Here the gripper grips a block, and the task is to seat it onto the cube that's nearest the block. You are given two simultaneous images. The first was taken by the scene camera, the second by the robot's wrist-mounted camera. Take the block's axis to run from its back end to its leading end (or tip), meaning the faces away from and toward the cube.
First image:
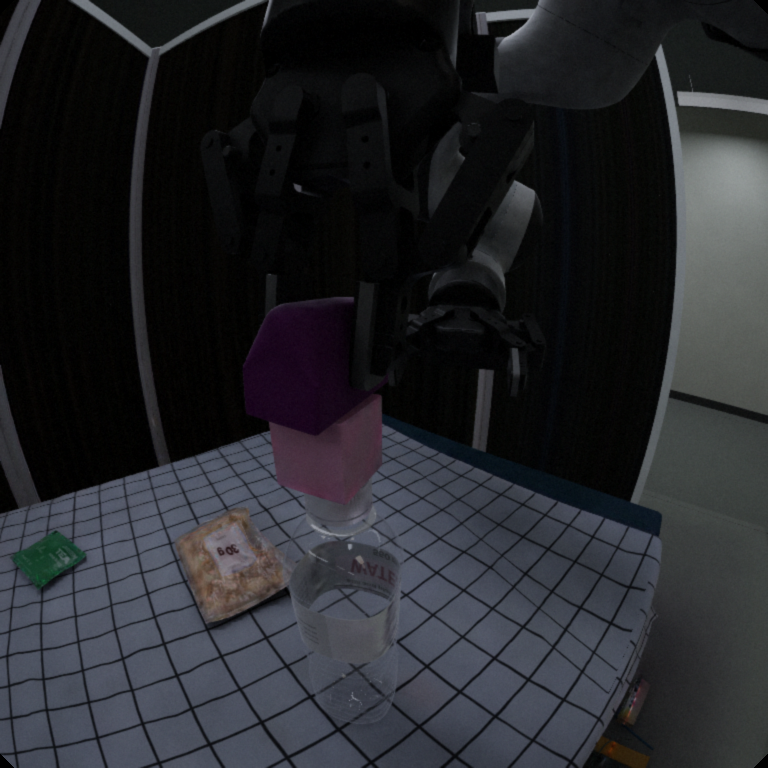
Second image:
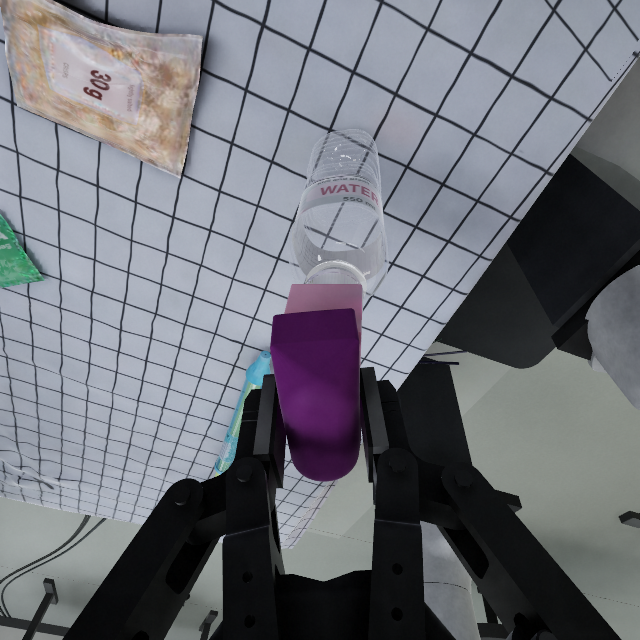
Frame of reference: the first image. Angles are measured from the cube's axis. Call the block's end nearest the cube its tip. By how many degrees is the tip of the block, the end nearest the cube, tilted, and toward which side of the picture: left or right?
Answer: 4.3° to the left
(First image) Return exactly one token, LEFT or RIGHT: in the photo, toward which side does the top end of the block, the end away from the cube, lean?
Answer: RIGHT
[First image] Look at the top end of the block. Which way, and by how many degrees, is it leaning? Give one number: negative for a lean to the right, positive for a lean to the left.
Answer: -4.3°
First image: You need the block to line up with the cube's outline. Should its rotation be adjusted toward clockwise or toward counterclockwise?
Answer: It should be adjusted toward clockwise.
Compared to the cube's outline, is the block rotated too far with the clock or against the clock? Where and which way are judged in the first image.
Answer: against
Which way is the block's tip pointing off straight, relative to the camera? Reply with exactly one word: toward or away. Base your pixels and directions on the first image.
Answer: away
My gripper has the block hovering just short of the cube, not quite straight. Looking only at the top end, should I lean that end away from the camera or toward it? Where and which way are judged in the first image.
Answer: Away from the camera.
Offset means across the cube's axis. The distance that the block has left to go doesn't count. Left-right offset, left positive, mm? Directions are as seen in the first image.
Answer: 0.6 mm
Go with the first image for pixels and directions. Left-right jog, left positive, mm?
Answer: -0.6 mm
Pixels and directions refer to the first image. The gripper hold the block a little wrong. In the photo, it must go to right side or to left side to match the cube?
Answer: Right side
